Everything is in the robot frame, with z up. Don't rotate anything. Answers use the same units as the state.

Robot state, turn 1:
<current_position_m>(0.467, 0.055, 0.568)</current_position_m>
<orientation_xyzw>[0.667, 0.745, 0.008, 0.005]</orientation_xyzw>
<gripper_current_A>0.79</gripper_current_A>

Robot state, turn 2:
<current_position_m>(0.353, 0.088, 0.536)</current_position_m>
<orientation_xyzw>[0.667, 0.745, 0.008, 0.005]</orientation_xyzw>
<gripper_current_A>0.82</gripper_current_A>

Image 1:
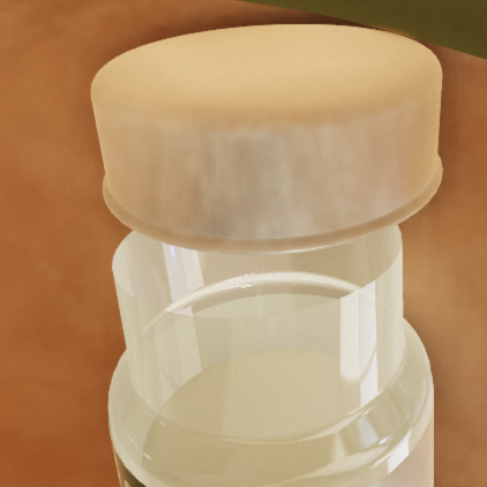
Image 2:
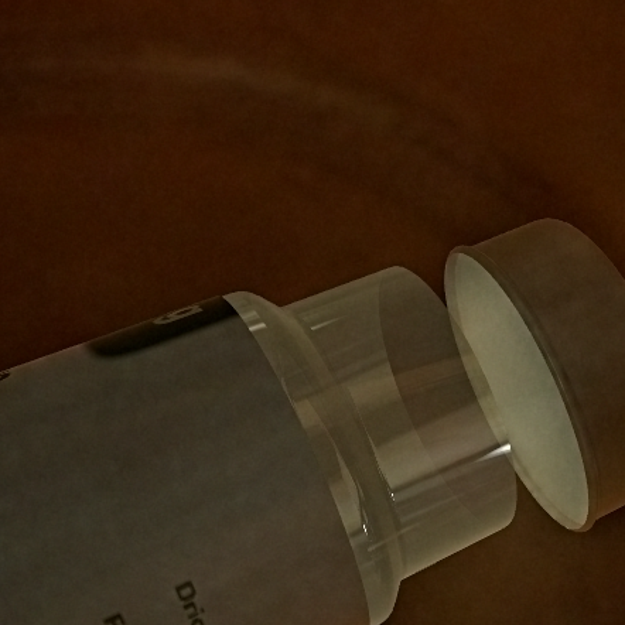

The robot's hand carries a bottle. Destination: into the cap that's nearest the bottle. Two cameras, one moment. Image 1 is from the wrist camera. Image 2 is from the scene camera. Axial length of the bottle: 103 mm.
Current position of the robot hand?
(0.353, 0.088, 0.536)
